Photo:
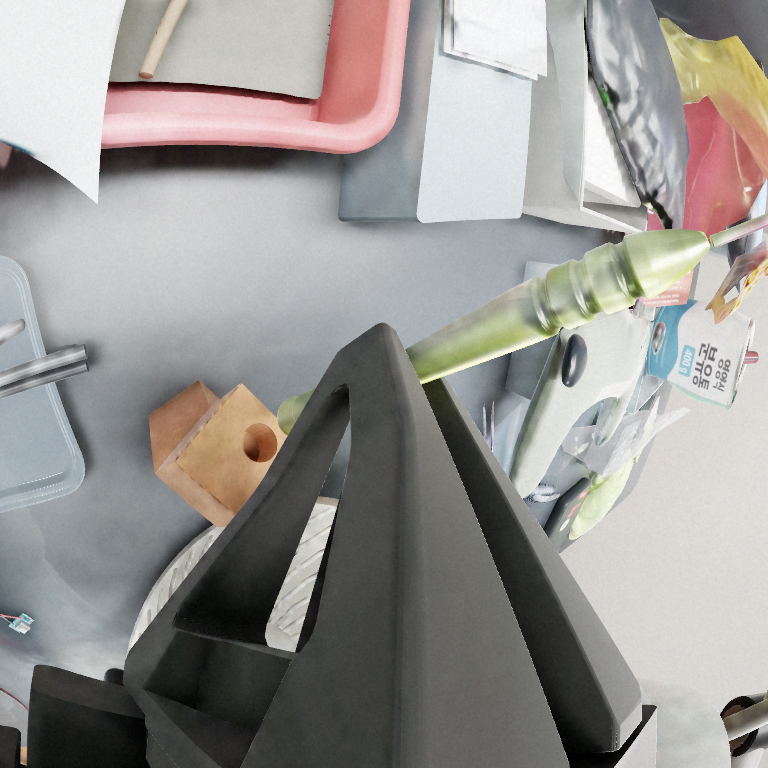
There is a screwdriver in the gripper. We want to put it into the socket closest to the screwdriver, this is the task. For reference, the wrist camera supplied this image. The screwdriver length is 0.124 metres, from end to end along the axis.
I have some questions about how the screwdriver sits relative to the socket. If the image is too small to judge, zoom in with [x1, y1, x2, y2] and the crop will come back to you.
[200, 380, 320, 500]
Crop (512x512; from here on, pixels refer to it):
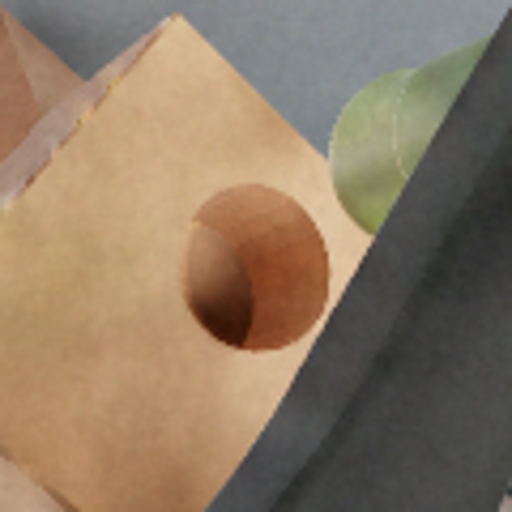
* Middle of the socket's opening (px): x=254, y=267
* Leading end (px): x=392, y=167
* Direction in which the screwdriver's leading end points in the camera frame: [-0.69, 0.29, 0.66]
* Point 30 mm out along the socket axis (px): x=489, y=168
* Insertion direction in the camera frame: [-0.67, 0.30, 0.68]
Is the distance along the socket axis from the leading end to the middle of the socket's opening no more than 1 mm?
No
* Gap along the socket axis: 15.0 mm
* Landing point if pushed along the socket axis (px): x=287, y=216
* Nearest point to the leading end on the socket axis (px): x=357, y=223
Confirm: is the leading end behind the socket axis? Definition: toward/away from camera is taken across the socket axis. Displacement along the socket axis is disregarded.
Yes
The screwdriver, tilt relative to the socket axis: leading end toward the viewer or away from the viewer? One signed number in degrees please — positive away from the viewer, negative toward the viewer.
-1
